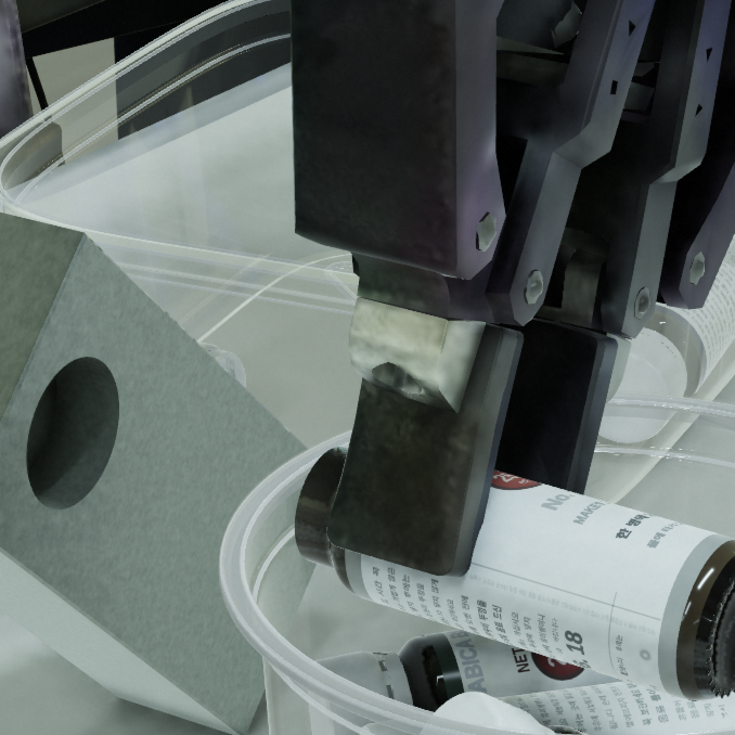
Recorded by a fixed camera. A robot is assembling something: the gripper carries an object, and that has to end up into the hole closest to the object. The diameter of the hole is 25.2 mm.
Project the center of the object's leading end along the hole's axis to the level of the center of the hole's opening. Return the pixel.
x=71, y=432
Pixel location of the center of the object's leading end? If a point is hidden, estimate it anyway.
x=327, y=504
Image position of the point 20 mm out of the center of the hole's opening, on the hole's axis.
x=176, y=462
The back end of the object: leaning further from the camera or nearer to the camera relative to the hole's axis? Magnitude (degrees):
0 degrees
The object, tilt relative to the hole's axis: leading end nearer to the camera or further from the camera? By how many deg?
0 degrees
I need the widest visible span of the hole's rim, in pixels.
157 px
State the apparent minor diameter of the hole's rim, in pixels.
85 px
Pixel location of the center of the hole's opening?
x=73, y=433
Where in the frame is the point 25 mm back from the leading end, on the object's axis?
x=468, y=546
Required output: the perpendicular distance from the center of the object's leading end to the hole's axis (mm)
1 mm
